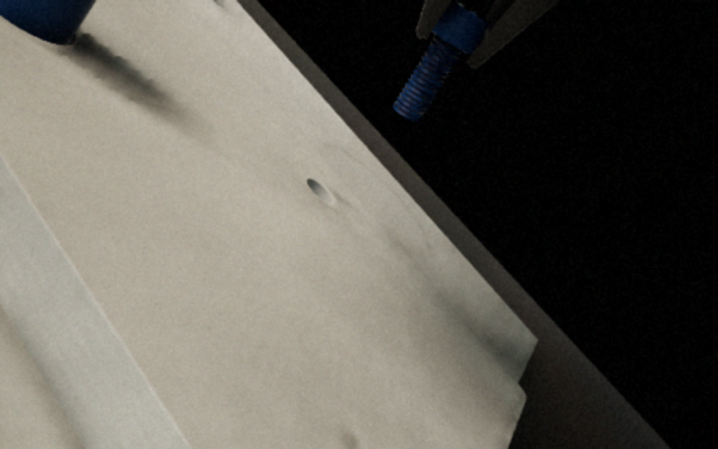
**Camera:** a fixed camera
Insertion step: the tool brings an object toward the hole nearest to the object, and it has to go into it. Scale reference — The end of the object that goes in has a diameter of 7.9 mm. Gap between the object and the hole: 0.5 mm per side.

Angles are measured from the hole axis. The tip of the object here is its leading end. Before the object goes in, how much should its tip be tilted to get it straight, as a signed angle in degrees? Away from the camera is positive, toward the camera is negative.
-6°

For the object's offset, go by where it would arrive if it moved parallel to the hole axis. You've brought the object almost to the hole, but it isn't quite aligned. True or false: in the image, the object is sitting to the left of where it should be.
False

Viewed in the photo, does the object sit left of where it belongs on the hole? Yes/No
No

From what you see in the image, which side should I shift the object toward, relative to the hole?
The left

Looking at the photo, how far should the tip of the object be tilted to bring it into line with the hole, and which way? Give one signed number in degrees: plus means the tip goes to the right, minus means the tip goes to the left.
-12°

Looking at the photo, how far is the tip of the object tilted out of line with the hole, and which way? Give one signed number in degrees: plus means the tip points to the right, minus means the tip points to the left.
12°
